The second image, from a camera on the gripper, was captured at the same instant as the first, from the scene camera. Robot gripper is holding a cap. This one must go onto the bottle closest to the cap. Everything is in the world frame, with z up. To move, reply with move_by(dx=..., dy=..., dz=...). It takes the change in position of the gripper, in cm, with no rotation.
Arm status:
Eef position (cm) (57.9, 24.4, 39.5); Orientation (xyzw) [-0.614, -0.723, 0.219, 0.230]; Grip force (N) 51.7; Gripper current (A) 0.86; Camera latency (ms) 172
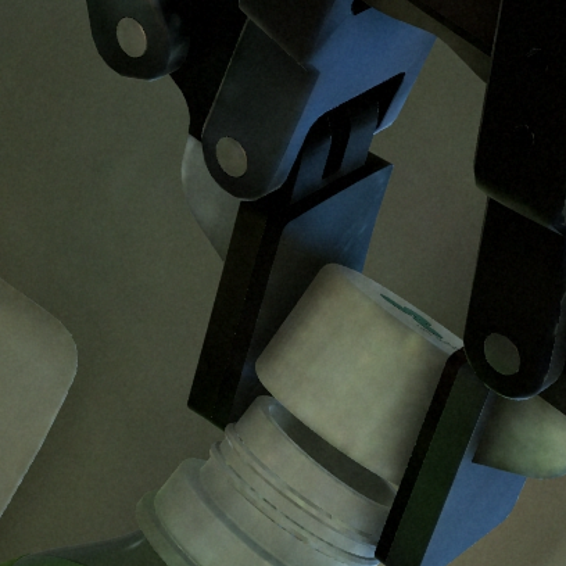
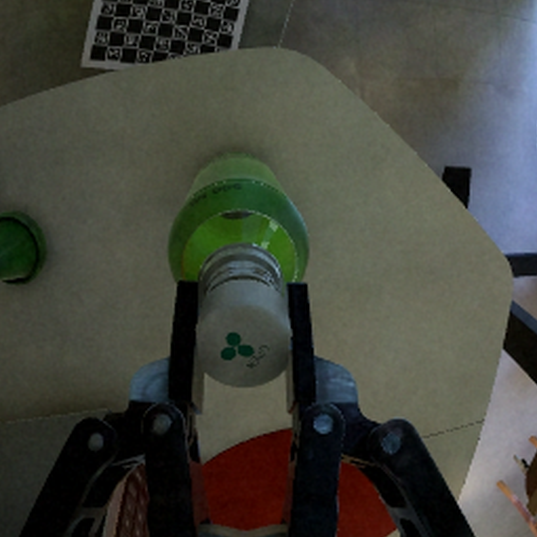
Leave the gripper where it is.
move_by(dx=0.0, dy=0.0, dz=0.0)
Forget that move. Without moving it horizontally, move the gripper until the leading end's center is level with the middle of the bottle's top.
move_by(dx=0.0, dy=0.0, dz=-0.4)
